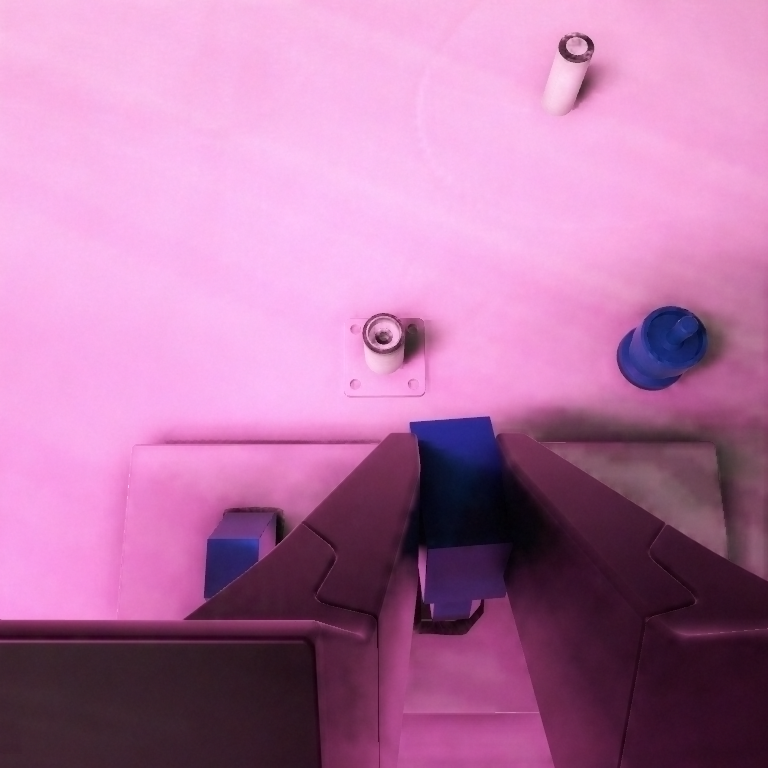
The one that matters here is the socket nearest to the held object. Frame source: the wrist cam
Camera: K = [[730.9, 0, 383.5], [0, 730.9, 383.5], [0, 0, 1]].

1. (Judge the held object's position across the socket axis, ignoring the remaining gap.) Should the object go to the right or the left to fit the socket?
It should go to the right.
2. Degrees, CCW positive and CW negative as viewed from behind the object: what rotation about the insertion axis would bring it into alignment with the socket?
-5°
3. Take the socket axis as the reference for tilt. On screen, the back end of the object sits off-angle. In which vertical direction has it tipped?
Up
